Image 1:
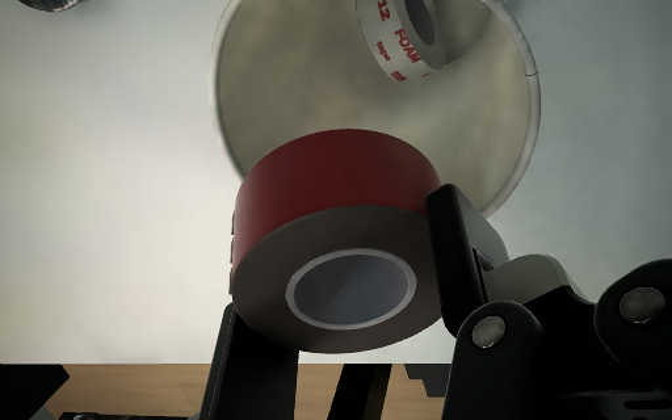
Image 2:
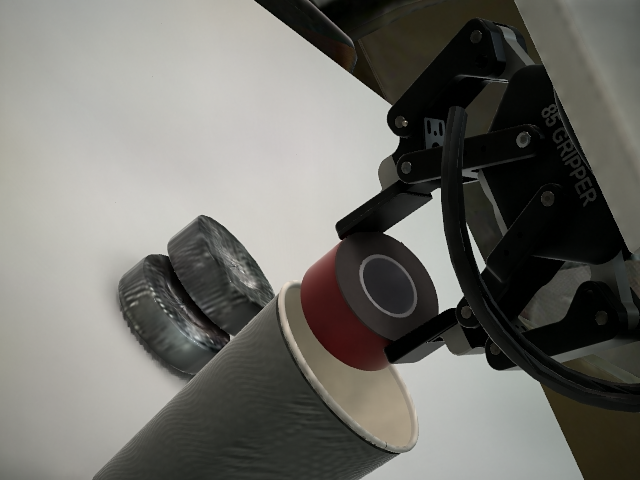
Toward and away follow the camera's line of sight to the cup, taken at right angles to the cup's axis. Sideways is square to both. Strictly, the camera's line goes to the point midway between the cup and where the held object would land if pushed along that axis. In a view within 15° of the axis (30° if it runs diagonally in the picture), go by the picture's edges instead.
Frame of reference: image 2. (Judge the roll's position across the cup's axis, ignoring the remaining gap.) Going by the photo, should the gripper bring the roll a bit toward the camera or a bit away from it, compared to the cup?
A bit away from the camera, 7 mm.
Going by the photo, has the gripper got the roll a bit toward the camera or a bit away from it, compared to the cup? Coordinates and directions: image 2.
A bit toward the camera, 7 mm.
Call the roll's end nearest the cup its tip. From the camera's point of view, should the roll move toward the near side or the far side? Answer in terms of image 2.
Toward the far side.
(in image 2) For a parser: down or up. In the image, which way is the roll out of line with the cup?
up
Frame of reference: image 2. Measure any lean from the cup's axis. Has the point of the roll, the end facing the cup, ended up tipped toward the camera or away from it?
Away from it
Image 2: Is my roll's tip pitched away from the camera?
Yes.
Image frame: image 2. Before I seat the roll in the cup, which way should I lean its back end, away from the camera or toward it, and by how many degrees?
Away from the camera, by 23 degrees.
